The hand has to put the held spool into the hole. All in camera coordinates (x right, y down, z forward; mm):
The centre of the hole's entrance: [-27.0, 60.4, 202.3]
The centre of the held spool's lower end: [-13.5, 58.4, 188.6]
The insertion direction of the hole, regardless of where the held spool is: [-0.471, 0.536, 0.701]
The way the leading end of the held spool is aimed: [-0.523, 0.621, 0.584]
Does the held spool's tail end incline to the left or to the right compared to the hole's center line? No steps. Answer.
Right
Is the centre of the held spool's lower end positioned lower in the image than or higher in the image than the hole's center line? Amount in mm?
Lower, 7 mm
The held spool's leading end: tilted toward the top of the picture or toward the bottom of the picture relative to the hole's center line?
Down
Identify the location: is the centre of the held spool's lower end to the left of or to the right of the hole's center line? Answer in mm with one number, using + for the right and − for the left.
6
